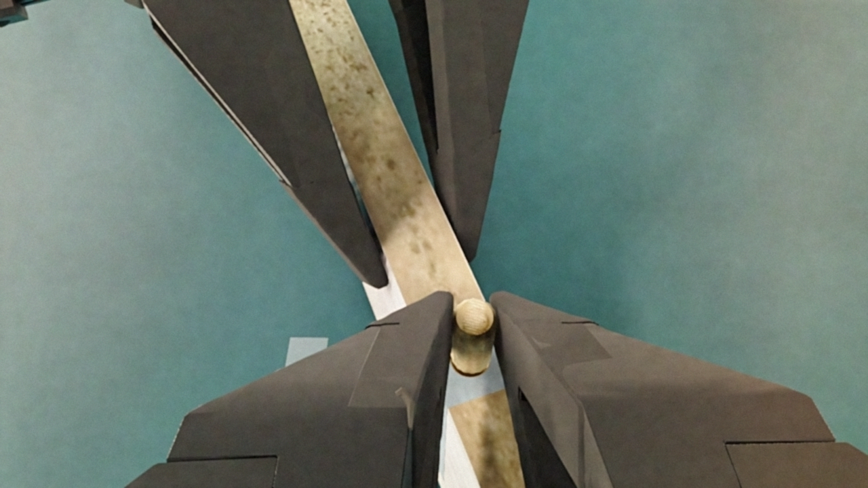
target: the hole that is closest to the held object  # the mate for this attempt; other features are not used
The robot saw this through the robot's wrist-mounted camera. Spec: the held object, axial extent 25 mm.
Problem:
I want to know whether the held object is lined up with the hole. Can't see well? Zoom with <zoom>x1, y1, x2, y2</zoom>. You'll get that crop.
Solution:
<zoom>360, 260, 540, 440</zoom>
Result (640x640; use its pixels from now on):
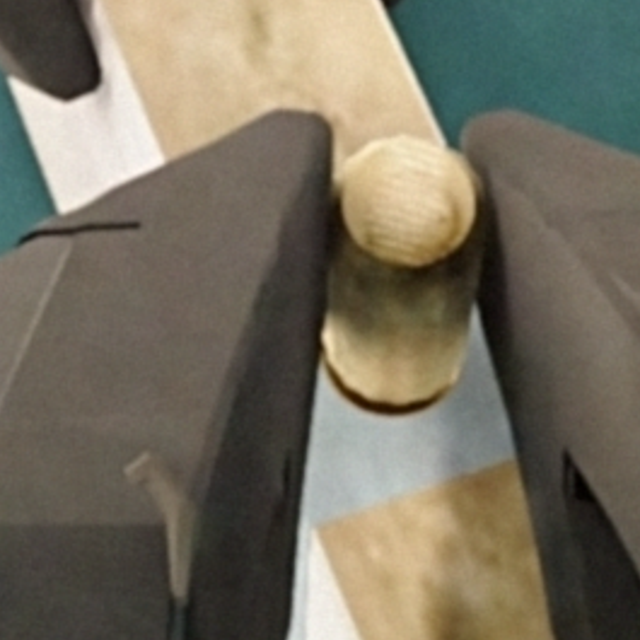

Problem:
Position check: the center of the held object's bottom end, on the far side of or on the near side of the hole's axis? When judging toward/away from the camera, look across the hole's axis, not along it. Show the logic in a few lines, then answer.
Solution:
Bottom at (395, 340), hole at (391, 354)
Gap along the axis ≈ 5.3 mm
Pushed straight in, it lands at (393, 383)
Its miss has a component of 29.5 px to the near side
Scale that way ≈ 15.65 px/mm
Offset = 29.5 / 15.65 = 1.9 mm
Answer: near side

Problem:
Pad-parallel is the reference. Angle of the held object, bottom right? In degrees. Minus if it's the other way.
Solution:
0

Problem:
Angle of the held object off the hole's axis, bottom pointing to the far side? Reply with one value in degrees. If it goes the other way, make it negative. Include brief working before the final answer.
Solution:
If it were straight, the held object would be seen about 28° from end-on
It's seen about 16° from end-on
Its back end leans 28 - 16 = 12° to the near side, so its bottom points to the far side
Answer: +12

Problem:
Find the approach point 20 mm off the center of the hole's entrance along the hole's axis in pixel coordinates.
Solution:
(401, 177)

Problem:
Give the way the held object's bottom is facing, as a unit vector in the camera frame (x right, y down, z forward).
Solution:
[0.01, 0.38, 0.92]

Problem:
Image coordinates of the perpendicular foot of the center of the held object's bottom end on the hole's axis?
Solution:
(394, 310)
